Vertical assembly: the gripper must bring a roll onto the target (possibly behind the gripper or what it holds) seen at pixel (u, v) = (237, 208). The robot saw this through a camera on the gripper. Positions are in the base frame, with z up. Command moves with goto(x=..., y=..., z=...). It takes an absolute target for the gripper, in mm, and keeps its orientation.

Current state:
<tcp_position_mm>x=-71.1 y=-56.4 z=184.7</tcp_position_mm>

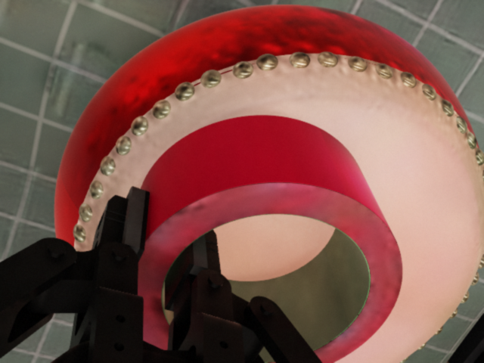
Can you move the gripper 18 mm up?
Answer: goto(x=-71.1, y=-56.4, z=202.7)
